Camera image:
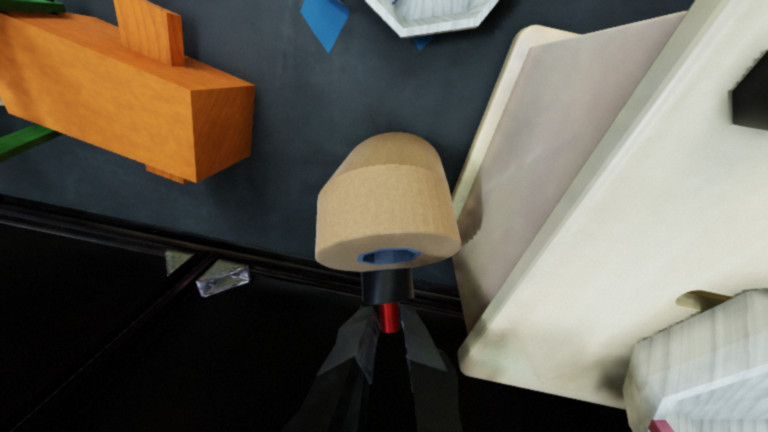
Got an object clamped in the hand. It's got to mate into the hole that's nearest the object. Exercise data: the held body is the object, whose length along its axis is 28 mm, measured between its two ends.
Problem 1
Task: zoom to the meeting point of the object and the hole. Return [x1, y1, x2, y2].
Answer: [320, 210, 460, 350]
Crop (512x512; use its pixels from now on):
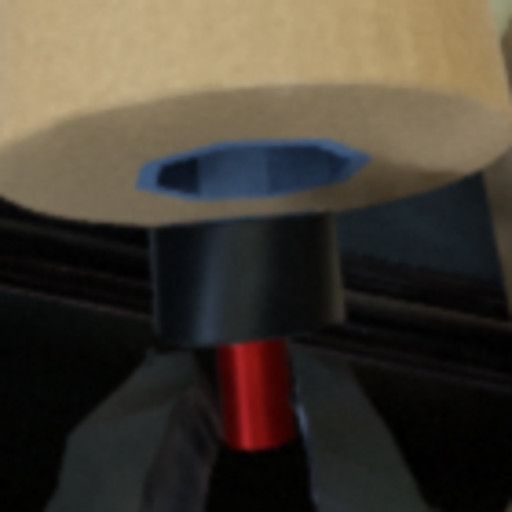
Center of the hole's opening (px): (251, 173)
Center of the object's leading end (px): (239, 218)
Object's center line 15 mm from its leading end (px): (249, 332)
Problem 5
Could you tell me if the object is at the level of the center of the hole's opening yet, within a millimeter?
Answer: No
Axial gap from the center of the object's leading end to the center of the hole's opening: 8.0 mm
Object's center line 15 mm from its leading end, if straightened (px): (248, 333)
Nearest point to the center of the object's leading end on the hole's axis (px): (256, 226)
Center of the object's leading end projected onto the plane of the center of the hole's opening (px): (234, 161)
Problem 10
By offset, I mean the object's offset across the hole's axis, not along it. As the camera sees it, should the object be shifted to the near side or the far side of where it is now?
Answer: the far side
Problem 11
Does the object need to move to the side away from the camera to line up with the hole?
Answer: Yes
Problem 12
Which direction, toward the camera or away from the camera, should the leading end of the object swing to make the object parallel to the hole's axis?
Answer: Away
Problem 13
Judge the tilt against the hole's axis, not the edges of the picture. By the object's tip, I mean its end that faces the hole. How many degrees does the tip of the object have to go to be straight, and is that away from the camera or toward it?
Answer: 12°, away from the camera
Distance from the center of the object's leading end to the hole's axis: 7.7 mm
